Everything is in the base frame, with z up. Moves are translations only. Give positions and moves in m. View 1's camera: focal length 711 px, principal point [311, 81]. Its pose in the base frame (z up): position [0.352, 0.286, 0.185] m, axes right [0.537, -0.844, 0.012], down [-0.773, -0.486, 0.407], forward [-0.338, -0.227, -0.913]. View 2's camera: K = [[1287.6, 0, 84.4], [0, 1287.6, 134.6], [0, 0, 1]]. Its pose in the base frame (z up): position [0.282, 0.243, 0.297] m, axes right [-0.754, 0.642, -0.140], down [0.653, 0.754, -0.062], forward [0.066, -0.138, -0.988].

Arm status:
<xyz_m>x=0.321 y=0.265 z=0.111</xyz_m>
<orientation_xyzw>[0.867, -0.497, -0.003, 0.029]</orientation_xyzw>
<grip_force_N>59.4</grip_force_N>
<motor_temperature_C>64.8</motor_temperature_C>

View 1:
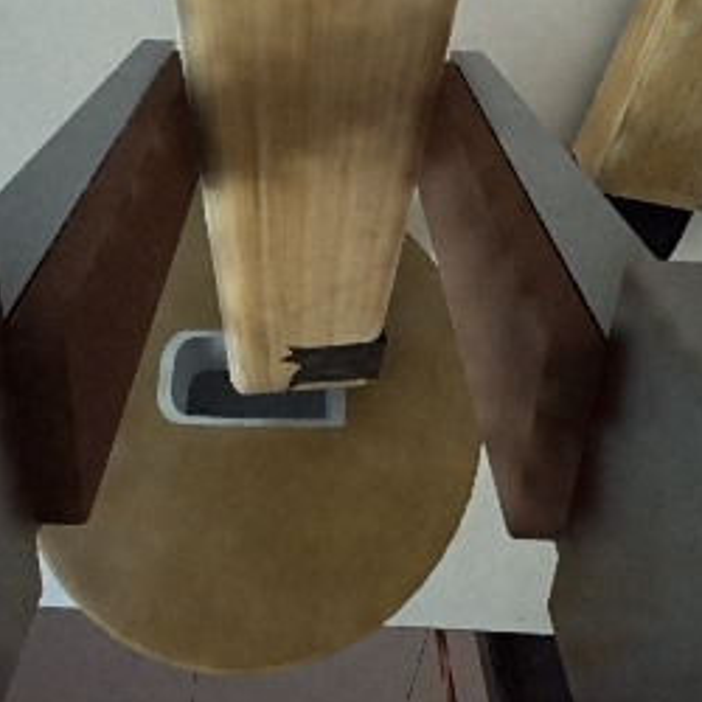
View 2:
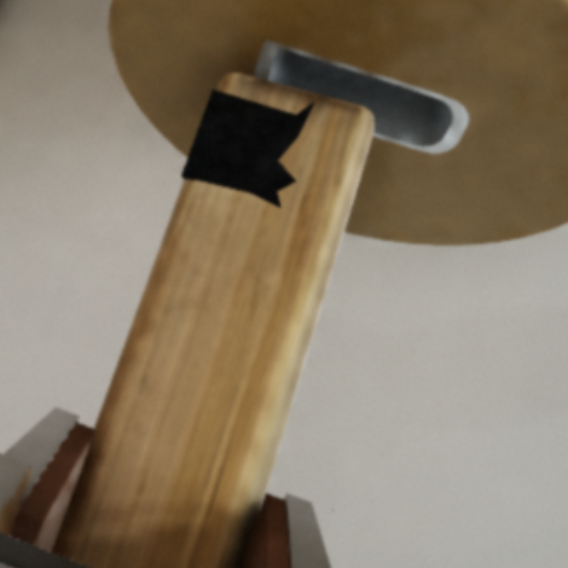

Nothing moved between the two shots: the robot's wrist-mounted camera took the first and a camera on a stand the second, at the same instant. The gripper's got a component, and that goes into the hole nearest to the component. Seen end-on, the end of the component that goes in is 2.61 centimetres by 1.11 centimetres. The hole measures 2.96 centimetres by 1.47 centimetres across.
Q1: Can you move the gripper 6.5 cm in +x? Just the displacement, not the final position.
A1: x=0.065 y=0.000 z=0.000
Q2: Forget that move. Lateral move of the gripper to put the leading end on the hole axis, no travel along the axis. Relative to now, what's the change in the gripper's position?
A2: x=-0.005 y=0.007 z=0.001
